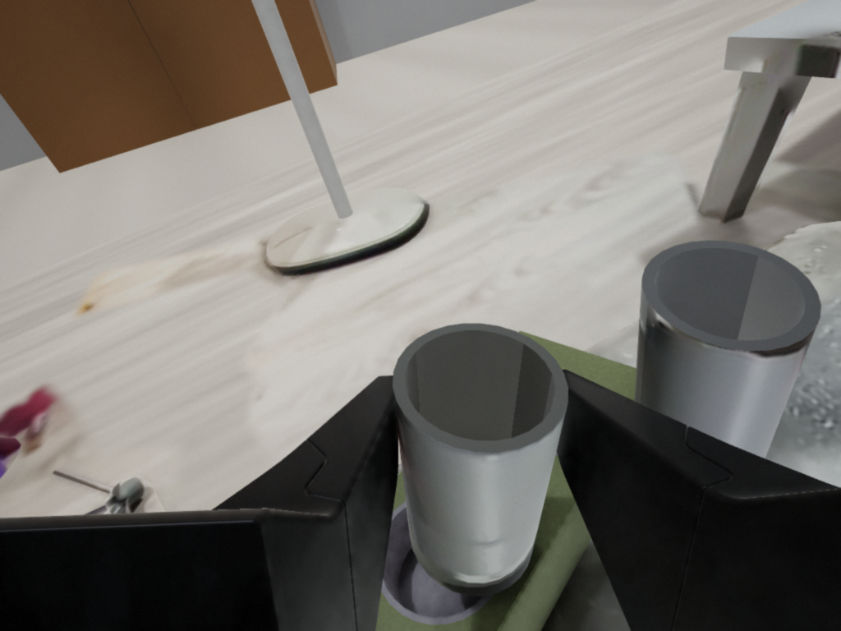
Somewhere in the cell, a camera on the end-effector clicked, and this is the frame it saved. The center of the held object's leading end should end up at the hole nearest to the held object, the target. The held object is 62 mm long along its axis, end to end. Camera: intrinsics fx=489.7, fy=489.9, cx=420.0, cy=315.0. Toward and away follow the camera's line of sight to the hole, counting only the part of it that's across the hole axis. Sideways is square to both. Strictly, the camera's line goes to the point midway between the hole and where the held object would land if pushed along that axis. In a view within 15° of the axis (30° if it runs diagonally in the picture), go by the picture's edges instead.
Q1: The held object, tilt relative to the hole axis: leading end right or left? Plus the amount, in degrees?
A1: 11° left
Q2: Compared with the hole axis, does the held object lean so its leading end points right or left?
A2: left
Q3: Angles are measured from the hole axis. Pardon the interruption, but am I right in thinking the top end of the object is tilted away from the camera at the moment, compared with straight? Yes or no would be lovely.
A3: No
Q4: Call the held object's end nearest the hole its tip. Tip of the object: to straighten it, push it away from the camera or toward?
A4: Toward
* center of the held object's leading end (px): (470, 531)
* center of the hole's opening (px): (437, 550)
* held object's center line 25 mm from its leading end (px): (472, 482)
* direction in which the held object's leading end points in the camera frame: [0.04, 0.76, 0.65]
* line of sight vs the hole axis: 28°
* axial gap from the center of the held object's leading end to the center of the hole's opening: 8 mm
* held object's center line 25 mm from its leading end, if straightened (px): (451, 482)
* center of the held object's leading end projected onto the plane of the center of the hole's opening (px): (475, 545)
